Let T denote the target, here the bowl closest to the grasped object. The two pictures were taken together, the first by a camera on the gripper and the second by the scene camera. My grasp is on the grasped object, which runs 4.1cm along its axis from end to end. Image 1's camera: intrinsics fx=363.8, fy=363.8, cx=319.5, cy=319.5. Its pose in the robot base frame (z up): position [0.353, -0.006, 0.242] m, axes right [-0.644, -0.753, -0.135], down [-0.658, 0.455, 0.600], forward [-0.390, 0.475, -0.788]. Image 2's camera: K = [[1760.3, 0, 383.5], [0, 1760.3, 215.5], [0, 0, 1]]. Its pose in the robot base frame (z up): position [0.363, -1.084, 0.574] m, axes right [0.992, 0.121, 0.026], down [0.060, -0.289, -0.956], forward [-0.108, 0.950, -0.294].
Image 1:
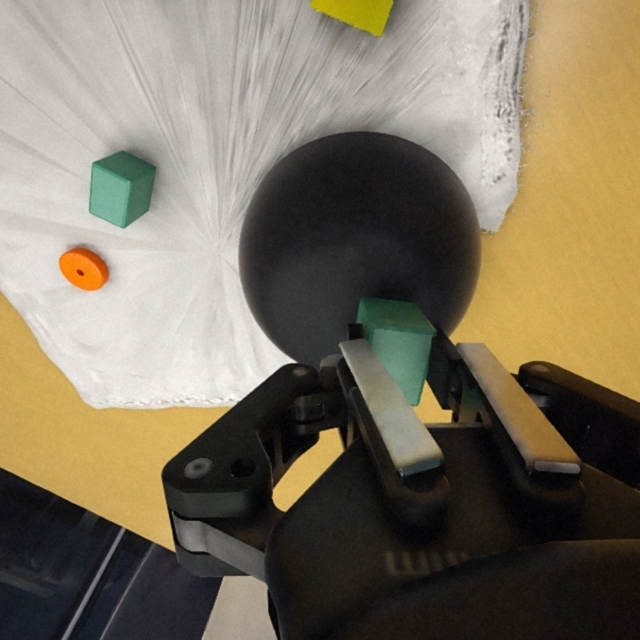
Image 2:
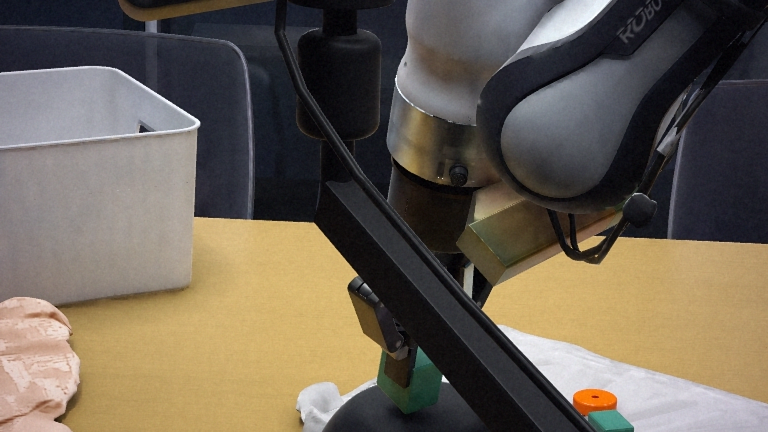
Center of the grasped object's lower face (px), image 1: (381, 332)
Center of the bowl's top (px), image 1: (348, 318)
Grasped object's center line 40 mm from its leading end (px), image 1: (395, 366)
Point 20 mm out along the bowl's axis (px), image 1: (345, 341)
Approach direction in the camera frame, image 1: [0.14, -0.60, 0.79]
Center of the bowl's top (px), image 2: (422, 403)
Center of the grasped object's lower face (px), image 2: (406, 394)
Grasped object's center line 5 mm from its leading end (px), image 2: (407, 388)
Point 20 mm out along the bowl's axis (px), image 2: (423, 377)
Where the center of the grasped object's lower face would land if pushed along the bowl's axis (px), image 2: (405, 410)
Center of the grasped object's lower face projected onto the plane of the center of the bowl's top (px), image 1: (381, 318)
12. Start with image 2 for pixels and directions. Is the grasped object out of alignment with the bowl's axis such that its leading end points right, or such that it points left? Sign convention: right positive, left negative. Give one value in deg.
-7
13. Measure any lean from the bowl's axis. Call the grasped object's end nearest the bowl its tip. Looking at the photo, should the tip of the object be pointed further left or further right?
It should be pointed further right.
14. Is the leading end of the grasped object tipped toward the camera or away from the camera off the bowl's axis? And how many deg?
Away, 18 deg
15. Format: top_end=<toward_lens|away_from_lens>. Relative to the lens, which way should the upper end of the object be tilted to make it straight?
top_end=away_from_lens
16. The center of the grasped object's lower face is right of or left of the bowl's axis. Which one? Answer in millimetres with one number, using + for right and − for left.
-11.7
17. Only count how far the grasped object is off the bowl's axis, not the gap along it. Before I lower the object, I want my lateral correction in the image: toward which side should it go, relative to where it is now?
The right.
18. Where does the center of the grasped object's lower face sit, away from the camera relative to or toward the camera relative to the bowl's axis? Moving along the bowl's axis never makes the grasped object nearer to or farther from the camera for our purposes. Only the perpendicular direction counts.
Toward
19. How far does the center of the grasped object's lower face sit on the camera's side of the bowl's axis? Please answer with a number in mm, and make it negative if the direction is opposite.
14.3
